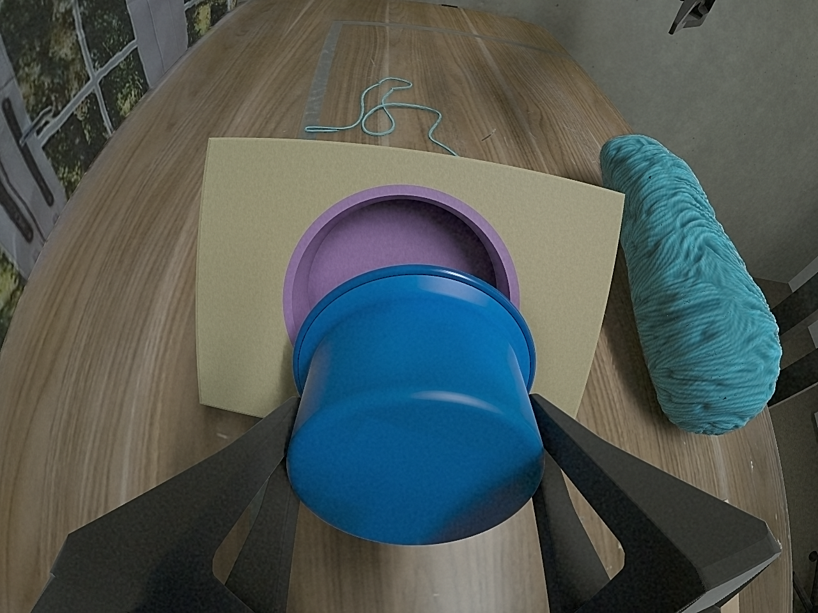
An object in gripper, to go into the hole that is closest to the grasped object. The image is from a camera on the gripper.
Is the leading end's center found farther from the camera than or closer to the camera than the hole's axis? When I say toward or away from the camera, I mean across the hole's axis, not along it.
farther
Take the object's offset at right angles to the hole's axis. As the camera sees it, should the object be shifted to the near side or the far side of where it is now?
the near side
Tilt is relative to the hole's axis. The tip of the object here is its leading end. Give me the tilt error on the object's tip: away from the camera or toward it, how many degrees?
Toward the camera, 15.0°
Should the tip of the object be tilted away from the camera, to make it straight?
Yes
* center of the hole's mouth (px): [400, 308]
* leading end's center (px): [414, 377]
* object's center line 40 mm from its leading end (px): [415, 472]
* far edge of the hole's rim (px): [396, 408]
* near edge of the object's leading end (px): [421, 262]
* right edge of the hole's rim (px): [509, 312]
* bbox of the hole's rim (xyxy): [291, 195, 509, 407]
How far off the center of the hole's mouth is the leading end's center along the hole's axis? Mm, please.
Hard to tell when looking along the axis: about 15 to 30 mm. A look from the side would help.
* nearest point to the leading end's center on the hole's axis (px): [398, 322]
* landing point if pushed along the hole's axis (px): [414, 357]
